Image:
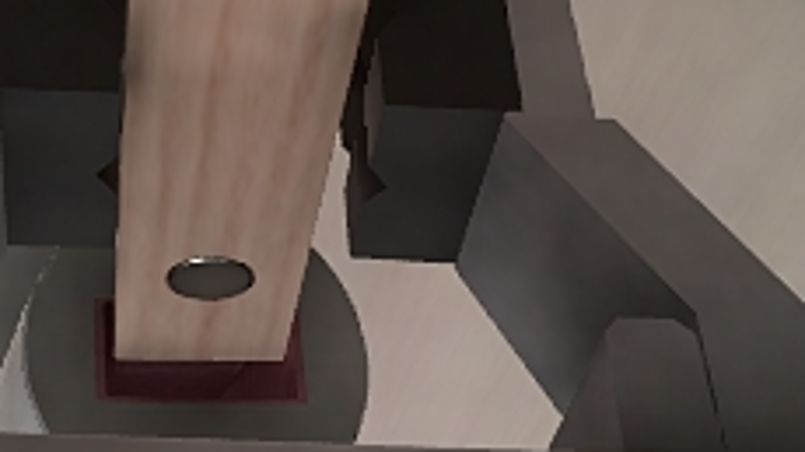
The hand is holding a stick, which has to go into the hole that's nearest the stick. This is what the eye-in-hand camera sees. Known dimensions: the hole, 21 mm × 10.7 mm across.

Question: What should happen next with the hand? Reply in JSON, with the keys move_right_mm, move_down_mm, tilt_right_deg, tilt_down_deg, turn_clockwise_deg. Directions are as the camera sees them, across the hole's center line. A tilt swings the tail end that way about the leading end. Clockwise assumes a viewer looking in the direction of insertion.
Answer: {"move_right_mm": 1.6, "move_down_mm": 0.2, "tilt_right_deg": 10, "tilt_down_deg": 6, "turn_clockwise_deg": -4}

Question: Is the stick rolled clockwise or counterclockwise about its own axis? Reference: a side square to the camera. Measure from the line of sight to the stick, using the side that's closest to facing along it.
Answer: counterclockwise
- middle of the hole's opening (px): [200, 351]
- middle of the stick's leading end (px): [198, 329]
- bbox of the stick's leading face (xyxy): [113, 298, 283, 362]
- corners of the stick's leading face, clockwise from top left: [114, 298], [280, 300], [283, 362], [113, 360]
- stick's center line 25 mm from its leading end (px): [213, 203]
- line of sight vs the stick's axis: 27°
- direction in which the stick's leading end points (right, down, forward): [-0.06, 0.55, 0.83]
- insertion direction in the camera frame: [-0.24, 0.45, 0.86]

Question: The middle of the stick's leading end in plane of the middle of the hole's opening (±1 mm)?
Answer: no
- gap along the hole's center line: 6 mm
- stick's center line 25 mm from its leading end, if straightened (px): [263, 232]
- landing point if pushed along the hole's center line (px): [185, 349]
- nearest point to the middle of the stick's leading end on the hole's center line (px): [213, 332]
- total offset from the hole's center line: 2 mm
